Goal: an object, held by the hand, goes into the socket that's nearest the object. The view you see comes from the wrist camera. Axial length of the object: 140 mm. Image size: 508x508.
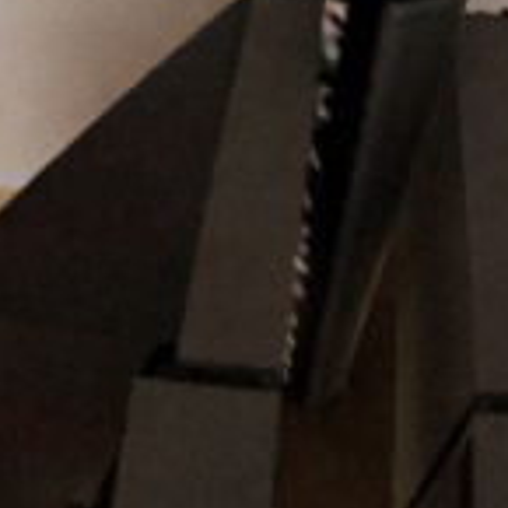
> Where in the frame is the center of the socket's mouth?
(311, 372)

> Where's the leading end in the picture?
(309, 372)

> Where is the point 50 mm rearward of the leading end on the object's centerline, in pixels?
(362, 128)

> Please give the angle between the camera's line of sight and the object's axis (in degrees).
27 degrees

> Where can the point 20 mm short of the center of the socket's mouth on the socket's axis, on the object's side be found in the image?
(323, 303)

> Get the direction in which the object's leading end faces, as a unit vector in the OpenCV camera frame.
[-0.11, 0.62, 0.78]

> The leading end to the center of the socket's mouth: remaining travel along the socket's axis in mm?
0.7 mm

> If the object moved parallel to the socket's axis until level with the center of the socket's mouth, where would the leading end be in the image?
(308, 374)

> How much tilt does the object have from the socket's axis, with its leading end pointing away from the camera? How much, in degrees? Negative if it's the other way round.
-2

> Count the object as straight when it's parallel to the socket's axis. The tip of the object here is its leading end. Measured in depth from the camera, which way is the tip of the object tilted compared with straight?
Toward the camera

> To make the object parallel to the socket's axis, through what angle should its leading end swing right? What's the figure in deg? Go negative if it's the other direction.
1

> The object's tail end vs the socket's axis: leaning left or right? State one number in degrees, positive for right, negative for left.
1
